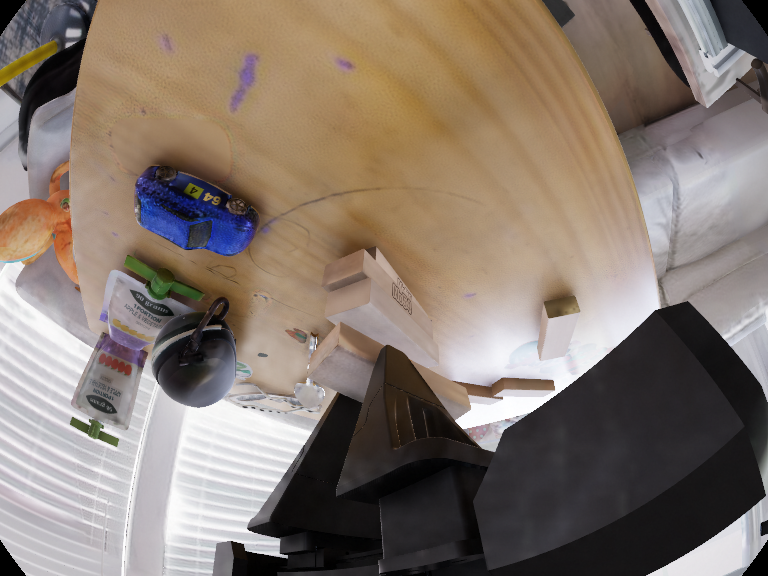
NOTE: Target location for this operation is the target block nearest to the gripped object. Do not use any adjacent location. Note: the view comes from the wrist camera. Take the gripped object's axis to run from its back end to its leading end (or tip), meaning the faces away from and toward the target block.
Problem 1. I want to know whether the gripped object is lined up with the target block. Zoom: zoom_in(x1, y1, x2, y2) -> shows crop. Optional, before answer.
zoom_in(250, 220, 470, 440)
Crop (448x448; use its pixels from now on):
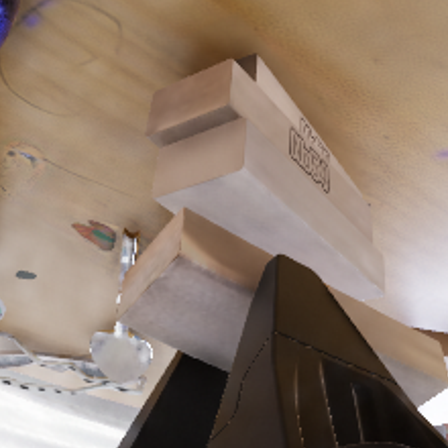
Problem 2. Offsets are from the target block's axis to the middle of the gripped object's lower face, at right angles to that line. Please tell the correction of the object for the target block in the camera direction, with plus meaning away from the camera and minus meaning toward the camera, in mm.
+9 mm
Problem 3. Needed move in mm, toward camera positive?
-9 mm
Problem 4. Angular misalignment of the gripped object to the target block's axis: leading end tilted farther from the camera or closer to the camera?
farther
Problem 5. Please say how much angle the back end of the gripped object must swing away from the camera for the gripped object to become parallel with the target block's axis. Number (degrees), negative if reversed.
+20
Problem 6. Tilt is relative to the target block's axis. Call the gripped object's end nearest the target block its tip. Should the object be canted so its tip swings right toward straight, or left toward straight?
Right
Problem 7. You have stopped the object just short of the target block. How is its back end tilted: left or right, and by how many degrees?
Right, 4°
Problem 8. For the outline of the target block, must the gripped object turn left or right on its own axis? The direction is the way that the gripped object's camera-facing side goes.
right
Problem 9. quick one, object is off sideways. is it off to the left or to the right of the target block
to the right
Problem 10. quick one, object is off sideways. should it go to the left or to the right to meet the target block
to the left
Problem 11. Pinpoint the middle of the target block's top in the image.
(283, 255)
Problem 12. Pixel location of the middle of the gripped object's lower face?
(293, 313)
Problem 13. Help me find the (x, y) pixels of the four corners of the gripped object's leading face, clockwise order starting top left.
(184, 203), (439, 340), (372, 389), (123, 273)
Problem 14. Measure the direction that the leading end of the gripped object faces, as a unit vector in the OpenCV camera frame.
[-0.04, -0.54, 0.84]
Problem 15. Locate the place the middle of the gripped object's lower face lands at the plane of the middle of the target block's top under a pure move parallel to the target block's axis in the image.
(294, 239)
